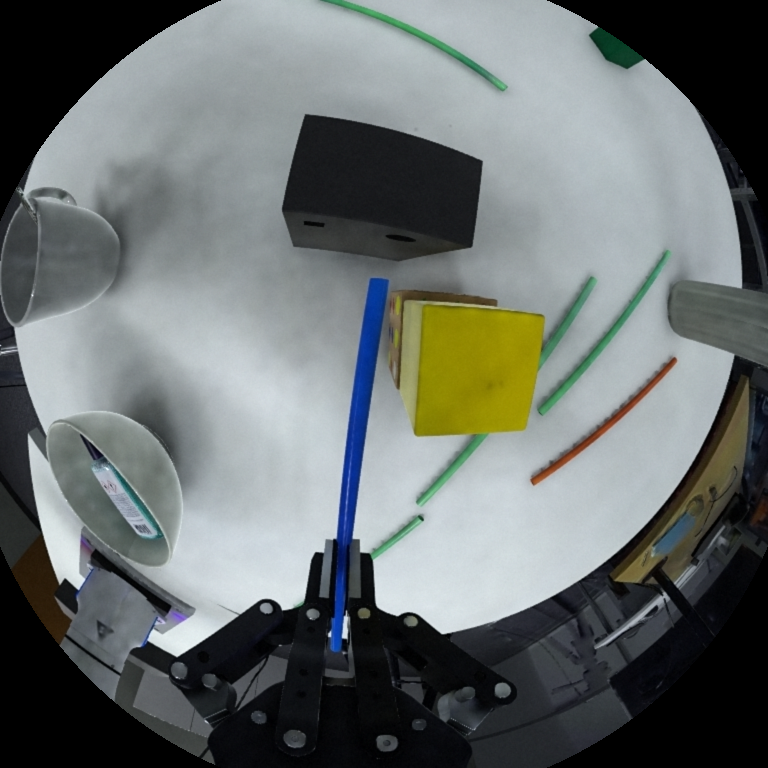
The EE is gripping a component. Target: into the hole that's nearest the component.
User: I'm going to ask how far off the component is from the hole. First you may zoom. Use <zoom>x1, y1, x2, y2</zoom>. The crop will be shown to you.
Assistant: <zoom>290, 220, 460, 390</zoom>
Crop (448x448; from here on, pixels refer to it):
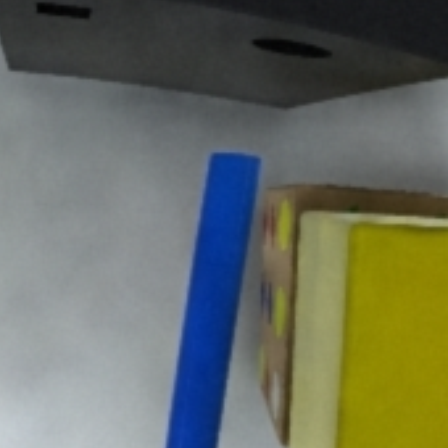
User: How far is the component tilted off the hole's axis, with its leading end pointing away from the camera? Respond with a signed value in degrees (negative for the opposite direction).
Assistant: 8
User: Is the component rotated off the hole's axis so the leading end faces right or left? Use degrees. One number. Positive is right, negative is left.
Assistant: 0
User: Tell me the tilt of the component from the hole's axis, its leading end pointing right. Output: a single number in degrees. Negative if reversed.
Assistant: 0
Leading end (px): (235, 156)
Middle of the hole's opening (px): (291, 48)
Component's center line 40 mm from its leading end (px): (199, 413)
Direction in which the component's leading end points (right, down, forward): [0.14, -0.98, -0.16]
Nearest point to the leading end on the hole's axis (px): (273, 162)
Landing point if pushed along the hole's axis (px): (254, 40)
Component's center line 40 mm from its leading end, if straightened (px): (199, 406)
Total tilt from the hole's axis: 8°
